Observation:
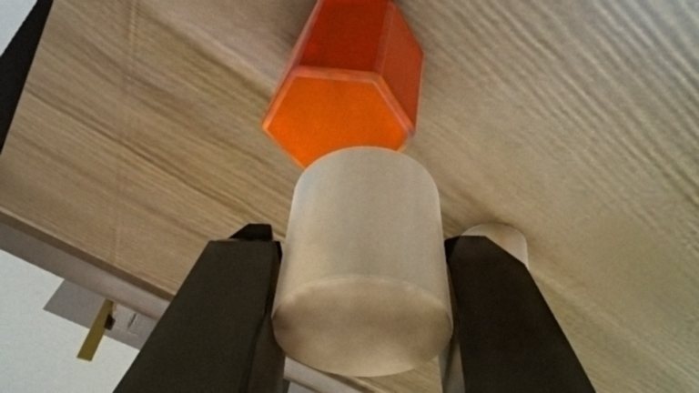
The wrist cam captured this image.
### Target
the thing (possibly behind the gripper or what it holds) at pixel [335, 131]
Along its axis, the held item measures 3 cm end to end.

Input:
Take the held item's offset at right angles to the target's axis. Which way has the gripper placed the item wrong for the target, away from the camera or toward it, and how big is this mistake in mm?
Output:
Toward the camera, 15.8 mm.
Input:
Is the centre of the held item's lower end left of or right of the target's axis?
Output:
Right
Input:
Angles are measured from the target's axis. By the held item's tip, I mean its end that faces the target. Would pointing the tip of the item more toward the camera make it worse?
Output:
No
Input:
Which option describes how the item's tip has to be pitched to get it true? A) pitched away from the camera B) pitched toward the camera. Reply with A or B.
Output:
B
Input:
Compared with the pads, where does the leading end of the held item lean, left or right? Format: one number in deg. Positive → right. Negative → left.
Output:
-1
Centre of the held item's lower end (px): [365, 201]
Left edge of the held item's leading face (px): [294, 191]
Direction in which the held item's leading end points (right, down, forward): [0.04, -0.69, 0.73]
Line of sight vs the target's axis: 42°
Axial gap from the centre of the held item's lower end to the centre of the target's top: 36.2 mm
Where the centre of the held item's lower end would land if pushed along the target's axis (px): [385, 94]
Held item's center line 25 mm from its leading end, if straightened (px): [346, 311]
